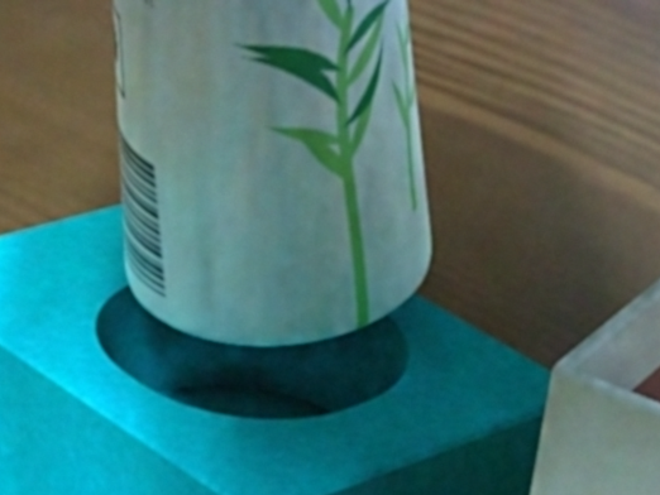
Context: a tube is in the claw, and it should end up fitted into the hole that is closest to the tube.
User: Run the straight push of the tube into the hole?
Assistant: Not yet. Swing the tube's rear end 9° right and 7° farther from the camera, pivoting on its bottom. Move the tube 3 mm left and 11 mm closer to the camera. Then slide it straight in.
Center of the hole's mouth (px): x=252, y=337
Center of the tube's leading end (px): x=279, y=265
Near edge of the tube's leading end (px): x=272, y=350
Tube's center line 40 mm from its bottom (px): x=262, y=40
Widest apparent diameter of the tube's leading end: 302 px
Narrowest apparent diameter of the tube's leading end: 160 px
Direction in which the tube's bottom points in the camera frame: [0.05, 0.80, 0.60]
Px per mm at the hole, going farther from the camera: 2.9
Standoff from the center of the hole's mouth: 8 mm
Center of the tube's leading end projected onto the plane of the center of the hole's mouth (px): x=274, y=307
